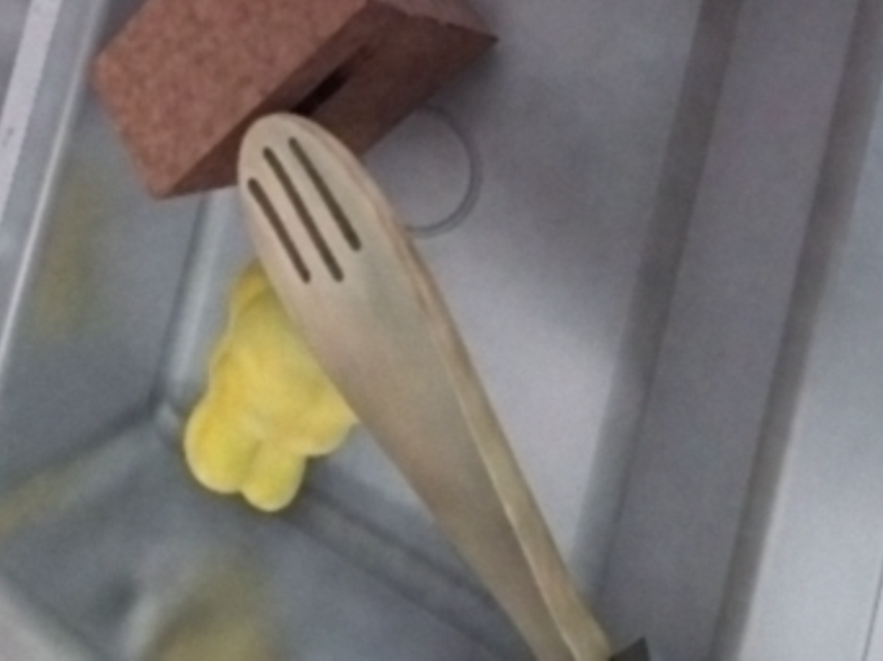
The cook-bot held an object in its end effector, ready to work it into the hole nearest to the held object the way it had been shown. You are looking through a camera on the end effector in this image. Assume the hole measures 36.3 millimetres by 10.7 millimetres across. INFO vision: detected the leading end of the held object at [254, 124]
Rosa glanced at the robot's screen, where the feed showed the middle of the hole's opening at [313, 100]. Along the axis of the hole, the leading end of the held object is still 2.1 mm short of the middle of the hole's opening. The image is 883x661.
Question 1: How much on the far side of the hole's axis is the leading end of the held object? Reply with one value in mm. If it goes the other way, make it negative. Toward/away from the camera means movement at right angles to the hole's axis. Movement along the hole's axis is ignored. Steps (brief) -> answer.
Leading end at [254, 124], hole at [313, 100]
Gap along the axis ≈ 2.1 mm
Pushed straight in, it lands at [249, 115]
Its miss has a component of 22.2 px towards the camera
Scale that way ≈ 1.63 px/mm
Offset = 22.2 / 1.63 = 13.6 mm
Answer: -13.6
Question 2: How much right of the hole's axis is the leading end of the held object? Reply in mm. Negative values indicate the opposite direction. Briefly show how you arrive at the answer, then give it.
Leading end at [254, 124], hole at [313, 100]
Gap along the axis ≈ 2.1 mm
Pushed straight in, it lands at [249, 115]
Its miss has a component of 62.1 px left
Scale that way ≈ 4.96 px/mm
Offset = 62.1 / 4.96 = 12.5 mm
Answer: -12.5
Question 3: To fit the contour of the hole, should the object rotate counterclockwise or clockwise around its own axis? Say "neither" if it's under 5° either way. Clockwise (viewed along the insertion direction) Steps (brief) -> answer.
Across its leading end, its midline runs from [248, 126] to [261, 122]
Matched to the hole, that would run from [249, 124] to [259, 124]
So it's rolled about 15° counterclockwise
Answer: Clockwise
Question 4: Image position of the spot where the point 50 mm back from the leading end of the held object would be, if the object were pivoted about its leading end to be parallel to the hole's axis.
[405, 373]
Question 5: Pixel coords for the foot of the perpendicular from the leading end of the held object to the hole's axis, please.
[319, 108]
